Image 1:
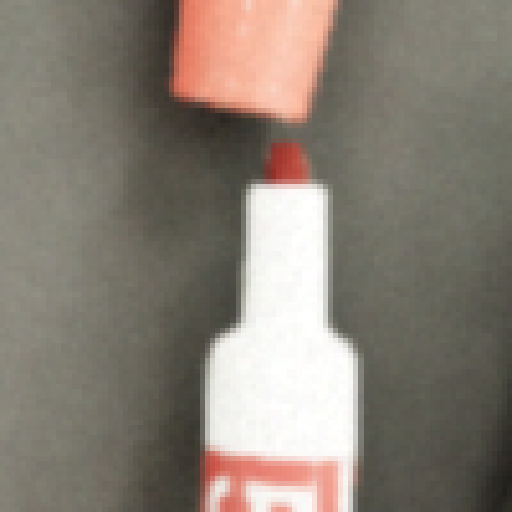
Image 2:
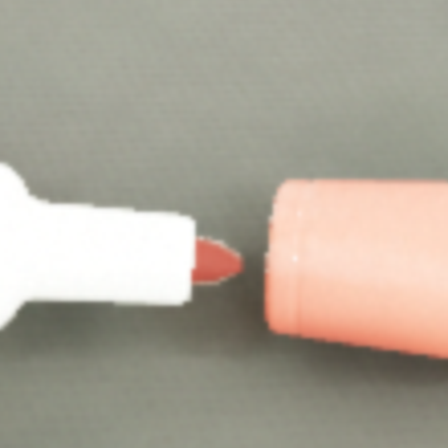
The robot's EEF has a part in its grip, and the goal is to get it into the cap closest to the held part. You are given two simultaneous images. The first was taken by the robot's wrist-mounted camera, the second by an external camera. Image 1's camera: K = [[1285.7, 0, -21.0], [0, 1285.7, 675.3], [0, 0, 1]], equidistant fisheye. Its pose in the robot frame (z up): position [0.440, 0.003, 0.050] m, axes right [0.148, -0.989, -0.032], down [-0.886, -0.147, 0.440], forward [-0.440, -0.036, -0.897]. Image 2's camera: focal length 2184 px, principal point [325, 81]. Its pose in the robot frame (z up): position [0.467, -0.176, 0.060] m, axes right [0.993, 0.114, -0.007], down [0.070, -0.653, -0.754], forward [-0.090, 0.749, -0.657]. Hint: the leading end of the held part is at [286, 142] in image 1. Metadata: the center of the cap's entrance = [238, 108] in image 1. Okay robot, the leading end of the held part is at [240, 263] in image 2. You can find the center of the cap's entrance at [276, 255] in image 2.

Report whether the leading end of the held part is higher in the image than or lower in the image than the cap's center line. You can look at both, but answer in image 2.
Lower
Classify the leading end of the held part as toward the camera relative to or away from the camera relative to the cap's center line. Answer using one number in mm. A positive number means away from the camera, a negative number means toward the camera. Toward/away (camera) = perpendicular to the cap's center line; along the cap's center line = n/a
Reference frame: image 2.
-6.8
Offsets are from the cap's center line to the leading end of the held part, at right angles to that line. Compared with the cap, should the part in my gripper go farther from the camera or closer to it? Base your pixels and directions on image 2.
It should go farther from the camera.
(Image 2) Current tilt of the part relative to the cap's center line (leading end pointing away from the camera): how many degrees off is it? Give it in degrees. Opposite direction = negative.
12
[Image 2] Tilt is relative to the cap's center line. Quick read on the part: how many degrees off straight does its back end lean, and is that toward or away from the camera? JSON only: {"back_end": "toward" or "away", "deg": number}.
{"back_end": "toward", "deg": 12}
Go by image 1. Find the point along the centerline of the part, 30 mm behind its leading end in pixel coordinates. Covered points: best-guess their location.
[282, 404]
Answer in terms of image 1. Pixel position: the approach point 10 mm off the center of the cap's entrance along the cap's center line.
[222, 191]
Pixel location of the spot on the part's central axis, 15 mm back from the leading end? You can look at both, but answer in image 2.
[89, 254]
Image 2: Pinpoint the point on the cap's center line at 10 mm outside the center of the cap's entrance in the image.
[179, 248]
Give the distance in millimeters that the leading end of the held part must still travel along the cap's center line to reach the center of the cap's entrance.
2.7 mm
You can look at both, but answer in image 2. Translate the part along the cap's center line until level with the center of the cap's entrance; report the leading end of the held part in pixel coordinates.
[267, 265]
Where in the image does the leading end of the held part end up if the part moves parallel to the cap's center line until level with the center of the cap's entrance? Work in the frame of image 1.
[291, 119]
